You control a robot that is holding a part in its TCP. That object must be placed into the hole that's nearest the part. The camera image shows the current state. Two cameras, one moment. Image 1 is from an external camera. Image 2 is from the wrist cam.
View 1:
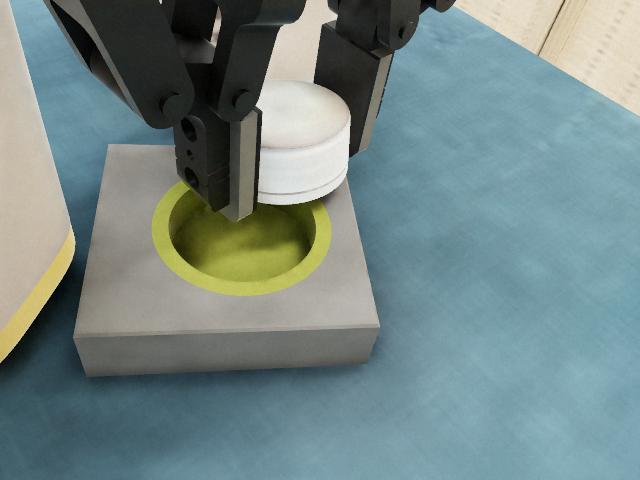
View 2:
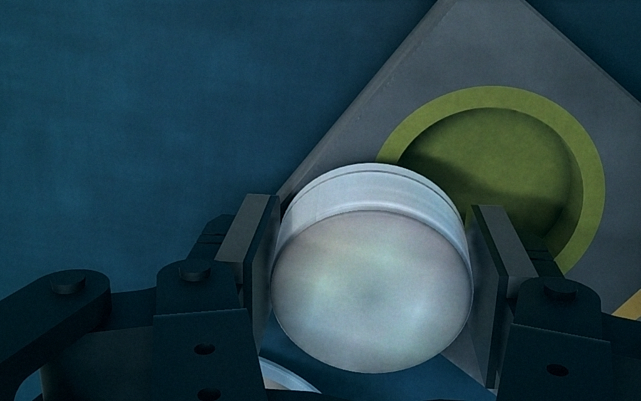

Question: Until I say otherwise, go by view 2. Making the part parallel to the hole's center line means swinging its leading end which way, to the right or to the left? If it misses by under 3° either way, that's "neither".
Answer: neither
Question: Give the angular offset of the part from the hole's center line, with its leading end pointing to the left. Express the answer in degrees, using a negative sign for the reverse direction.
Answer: -2
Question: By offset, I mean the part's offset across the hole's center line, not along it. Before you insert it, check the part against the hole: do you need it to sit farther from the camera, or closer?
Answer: Closer
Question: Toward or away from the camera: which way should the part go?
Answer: Toward the camera
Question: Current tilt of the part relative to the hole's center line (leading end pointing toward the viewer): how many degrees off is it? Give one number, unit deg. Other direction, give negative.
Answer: 8
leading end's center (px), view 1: (282, 163)
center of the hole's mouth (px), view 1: (243, 223)
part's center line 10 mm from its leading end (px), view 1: (281, 135)
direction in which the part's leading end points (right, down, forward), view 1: [-0.03, 0.74, 0.68]
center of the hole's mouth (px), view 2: (484, 202)
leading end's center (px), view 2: (371, 246)
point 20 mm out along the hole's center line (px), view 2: (498, 239)
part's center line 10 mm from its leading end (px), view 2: (370, 272)
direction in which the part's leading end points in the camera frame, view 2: [0.07, -0.48, 0.87]
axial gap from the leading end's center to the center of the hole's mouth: 3 mm
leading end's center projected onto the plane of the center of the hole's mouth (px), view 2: (371, 241)
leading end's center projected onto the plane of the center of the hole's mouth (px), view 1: (281, 170)
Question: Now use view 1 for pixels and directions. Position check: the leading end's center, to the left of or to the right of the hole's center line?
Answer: right
